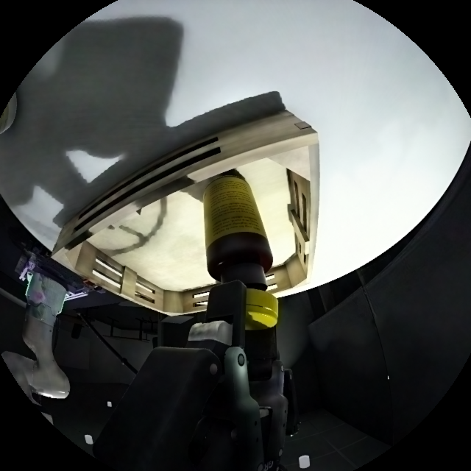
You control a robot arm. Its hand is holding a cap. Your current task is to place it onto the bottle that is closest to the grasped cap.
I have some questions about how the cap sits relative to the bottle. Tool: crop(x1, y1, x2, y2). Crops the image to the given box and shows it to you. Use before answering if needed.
crop(200, 260, 310, 370)
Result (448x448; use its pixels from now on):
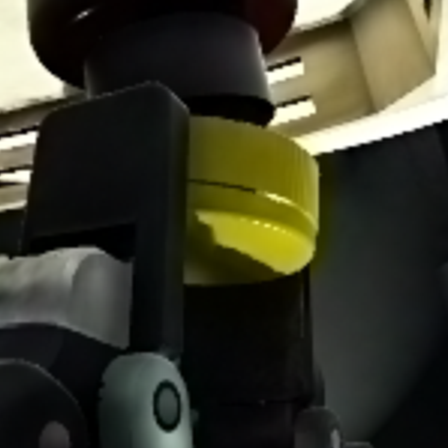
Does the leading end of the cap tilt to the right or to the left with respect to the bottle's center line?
right
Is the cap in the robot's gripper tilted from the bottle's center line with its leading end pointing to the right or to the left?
right
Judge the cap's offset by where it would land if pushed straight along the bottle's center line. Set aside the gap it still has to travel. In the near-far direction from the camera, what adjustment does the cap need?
Move it farther from the camera.
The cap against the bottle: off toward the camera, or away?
toward the camera
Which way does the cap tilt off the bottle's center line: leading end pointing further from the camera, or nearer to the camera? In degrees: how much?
further, 9 degrees
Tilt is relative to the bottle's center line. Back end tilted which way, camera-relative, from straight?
Toward the camera.
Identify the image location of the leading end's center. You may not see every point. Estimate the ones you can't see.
[194, 171]
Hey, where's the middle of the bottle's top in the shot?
[185, 131]
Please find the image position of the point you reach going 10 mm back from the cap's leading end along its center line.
[188, 227]
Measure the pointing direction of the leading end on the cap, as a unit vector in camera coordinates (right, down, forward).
[0.12, -0.71, 0.69]
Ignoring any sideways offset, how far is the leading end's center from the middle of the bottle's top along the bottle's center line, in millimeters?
9 mm
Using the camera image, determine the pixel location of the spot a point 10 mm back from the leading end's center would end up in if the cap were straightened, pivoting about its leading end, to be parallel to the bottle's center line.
[205, 229]
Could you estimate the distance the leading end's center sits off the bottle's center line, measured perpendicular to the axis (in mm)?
5 mm
